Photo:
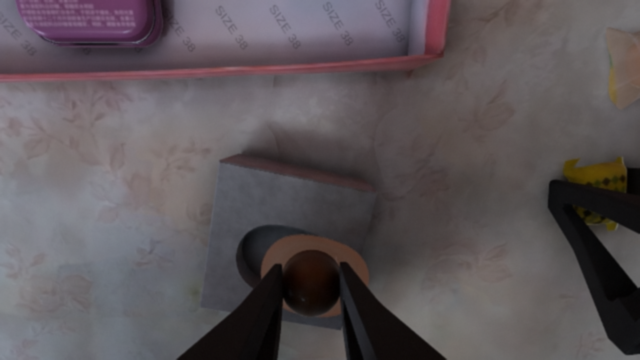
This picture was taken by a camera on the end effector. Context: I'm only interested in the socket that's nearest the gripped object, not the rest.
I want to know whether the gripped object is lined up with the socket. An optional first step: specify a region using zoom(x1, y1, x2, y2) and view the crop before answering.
zoom(180, 90, 450, 360)
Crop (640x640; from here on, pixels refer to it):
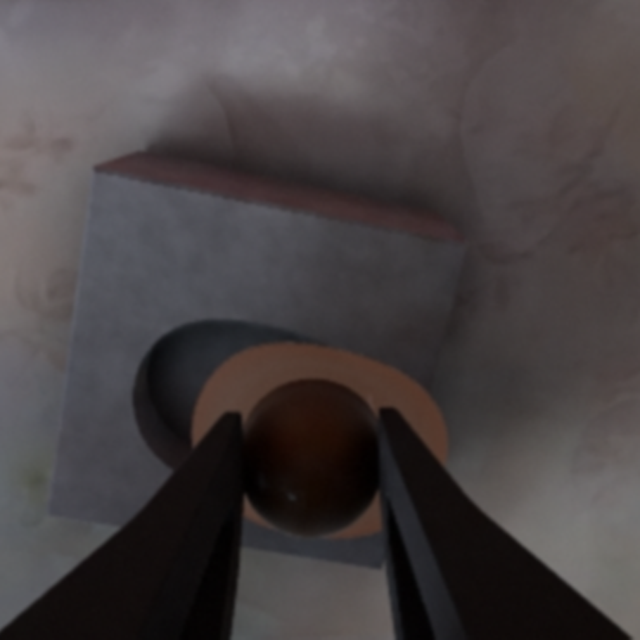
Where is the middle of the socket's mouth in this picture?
(254, 407)
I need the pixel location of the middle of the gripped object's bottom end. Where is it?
(320, 437)
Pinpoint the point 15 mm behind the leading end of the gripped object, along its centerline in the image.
(321, 482)
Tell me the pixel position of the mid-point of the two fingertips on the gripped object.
(310, 436)
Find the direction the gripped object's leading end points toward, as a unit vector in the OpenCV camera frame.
[-0.02, -0.13, 0.99]
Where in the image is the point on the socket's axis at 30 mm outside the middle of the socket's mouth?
(235, 507)
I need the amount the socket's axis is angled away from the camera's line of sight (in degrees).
31°
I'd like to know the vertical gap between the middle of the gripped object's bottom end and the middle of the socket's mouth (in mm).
10.4 mm
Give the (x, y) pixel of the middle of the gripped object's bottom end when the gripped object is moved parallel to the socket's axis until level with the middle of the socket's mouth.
(320, 409)
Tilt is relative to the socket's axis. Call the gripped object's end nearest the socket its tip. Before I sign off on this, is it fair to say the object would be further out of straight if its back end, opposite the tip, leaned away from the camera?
No
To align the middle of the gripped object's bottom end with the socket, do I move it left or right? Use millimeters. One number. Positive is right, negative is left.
-13.9
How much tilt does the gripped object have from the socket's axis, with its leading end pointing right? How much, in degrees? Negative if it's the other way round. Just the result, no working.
1
